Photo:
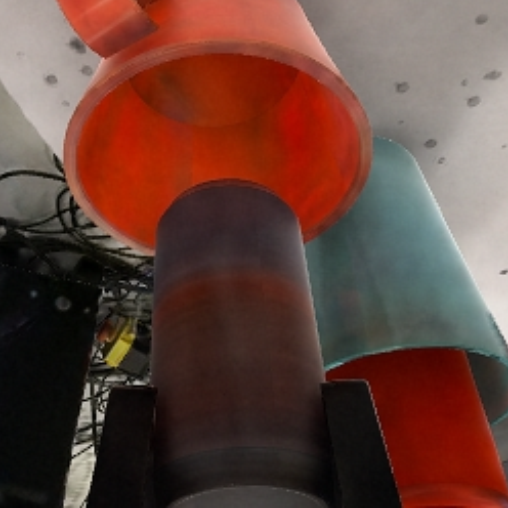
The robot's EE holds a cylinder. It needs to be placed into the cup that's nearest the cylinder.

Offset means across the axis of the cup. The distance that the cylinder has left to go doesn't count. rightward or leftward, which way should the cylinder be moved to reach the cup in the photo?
leftward
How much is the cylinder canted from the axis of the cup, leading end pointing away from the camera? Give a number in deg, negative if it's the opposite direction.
0
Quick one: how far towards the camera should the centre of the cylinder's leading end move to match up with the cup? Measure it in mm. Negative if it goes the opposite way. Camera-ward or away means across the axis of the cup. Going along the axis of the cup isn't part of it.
+8.0
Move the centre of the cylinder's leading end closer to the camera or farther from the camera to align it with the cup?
closer
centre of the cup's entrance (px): x=217, y=172
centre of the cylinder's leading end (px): x=226, y=221
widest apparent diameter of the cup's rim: 285 px
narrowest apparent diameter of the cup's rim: 203 px
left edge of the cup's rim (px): x=77, y=180
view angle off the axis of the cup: 45°
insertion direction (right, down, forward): [-0.01, -0.71, 0.70]
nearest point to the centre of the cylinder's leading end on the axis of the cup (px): x=218, y=193
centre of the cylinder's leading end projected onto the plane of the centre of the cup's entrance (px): x=225, y=201
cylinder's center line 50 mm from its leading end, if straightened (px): x=242, y=491
